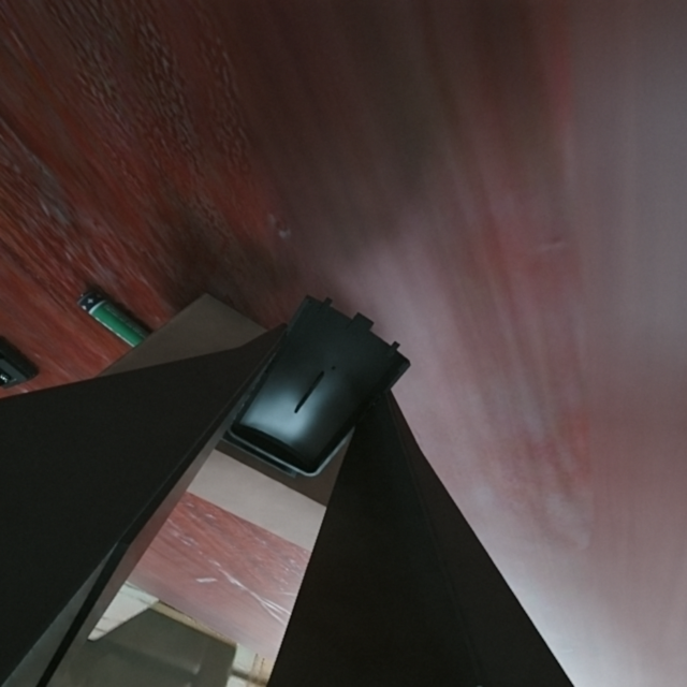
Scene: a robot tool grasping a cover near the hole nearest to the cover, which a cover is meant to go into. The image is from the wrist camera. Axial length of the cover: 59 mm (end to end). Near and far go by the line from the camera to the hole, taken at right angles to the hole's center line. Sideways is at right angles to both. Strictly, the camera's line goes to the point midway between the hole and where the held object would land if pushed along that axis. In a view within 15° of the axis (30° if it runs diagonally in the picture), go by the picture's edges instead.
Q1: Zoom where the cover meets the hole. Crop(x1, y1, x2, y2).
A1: crop(150, 240, 470, 560)
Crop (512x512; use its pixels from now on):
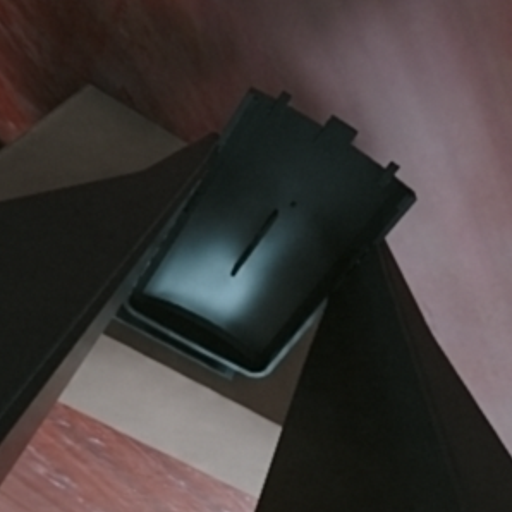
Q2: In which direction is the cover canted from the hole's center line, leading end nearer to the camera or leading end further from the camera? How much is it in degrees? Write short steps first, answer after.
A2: Leading end at [194, 334]
50 mm back along its center line: [317, 165]
If it were straight, that would be at [308, 201]
The difference has a component of 40.5 px further from the camera
At about 3.32 px/mm, that's 40.5 / 3.32 = 12.2 mm
Its back end leans asin(12.2 / 50) = 14° that way, so its leading end points nearer to the camera
Answer: 14 degrees nearer
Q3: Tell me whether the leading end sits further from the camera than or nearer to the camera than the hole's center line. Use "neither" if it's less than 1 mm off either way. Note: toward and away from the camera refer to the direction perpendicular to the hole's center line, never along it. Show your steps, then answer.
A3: Leading end at [194, 334], hole at [158, 314]
Gap along the axis ≈ 3.3 mm
Pushed straight in, it lands at [188, 341]
Its miss has a component of 2.1 px nearer to the camera
Scale that way ≈ 4.05 px/mm
Offset = 2.1 / 4.05 = 0.5 mm
Answer: neither
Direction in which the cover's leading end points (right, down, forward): [-0.55, 0.76, 0.35]
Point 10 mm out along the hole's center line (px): [174, 293]
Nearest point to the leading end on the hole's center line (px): [163, 308]
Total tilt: 14 degrees
